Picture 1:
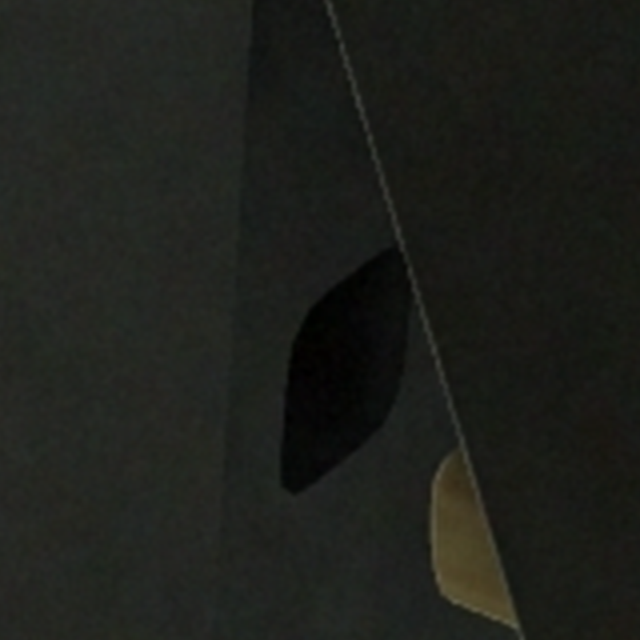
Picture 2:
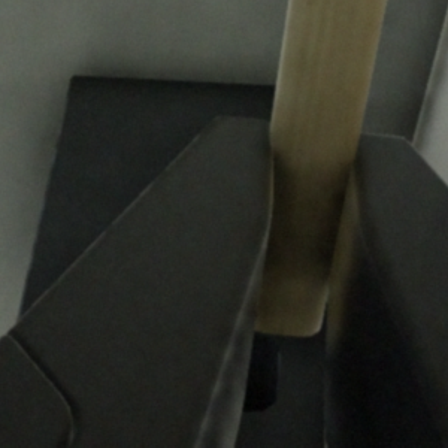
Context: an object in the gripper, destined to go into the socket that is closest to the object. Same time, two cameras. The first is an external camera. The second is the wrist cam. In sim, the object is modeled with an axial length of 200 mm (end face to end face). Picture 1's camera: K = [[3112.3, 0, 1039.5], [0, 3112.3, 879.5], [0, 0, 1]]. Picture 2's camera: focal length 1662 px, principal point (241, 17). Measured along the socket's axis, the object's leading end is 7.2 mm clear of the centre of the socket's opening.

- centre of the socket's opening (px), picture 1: (348, 369)
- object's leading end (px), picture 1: (472, 497)
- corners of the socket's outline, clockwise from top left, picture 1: (291, 317), (419, 224), (399, 415), (276, 514)
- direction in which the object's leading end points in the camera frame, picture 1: [-0.89, -0.36, 0.29]
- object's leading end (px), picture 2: (283, 309)
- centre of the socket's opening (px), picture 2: (228, 370)
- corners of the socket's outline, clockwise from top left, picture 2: (181, 329), (282, 335), (278, 413), (173, 407)
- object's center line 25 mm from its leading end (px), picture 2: (324, 72)
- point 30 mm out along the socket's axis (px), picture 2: (236, 64)
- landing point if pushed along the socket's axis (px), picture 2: (279, 375)
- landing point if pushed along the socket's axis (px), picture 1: (284, 414)
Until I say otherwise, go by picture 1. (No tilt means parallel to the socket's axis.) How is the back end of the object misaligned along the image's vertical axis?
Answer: Tilted up
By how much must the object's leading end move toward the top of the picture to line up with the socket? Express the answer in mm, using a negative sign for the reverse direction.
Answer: 2.3
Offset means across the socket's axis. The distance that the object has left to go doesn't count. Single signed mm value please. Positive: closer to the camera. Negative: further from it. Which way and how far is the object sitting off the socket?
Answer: 3.2
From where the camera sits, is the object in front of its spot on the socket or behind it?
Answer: in front
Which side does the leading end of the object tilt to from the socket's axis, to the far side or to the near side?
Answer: far side
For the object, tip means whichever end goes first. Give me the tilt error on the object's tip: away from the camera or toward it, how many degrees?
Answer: Away from the camera, 7°
